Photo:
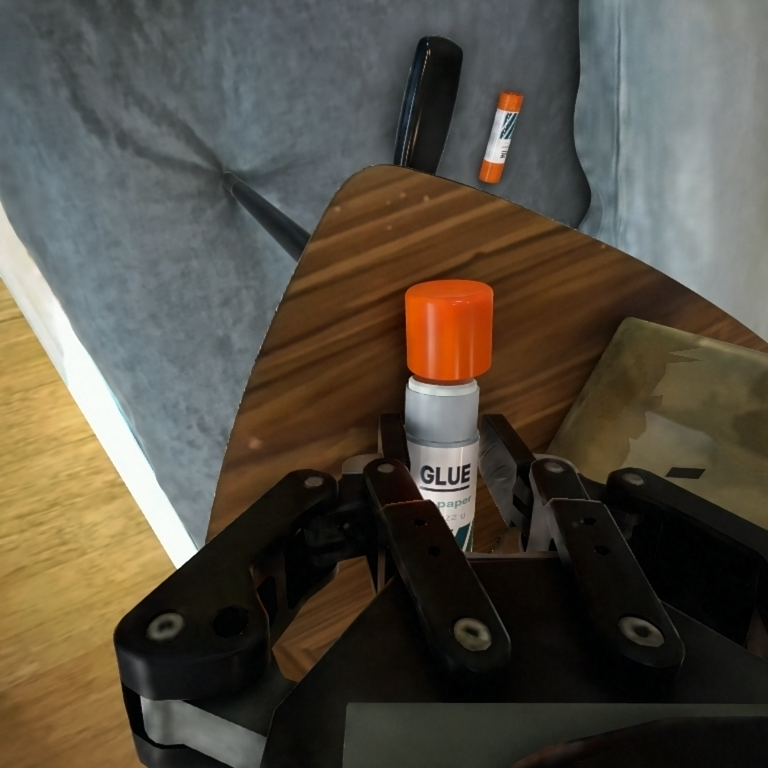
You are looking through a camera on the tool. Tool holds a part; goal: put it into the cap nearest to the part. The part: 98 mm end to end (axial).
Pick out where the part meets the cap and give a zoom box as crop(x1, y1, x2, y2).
crop(280, 300, 540, 560)
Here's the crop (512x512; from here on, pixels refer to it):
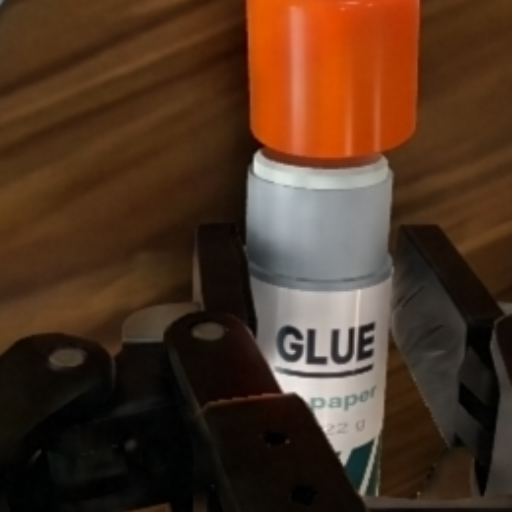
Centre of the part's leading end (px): (320, 152)
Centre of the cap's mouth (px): (332, 125)
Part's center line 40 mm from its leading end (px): (311, 367)
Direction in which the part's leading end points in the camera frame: [0.01, -0.97, -0.26]
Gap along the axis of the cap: 4.6 mm
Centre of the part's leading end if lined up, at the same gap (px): (332, 150)
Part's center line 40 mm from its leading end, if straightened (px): (323, 349)
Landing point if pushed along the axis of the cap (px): (320, 126)
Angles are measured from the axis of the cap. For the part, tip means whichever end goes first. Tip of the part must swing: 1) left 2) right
1
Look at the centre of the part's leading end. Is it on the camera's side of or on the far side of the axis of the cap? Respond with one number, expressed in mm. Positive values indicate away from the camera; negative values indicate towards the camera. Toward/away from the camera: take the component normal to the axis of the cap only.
-0.4
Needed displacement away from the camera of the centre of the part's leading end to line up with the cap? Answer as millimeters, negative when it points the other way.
+0.4
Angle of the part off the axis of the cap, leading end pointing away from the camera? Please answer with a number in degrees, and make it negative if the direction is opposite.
+9
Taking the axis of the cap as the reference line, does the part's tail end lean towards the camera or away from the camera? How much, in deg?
Towards, 9°
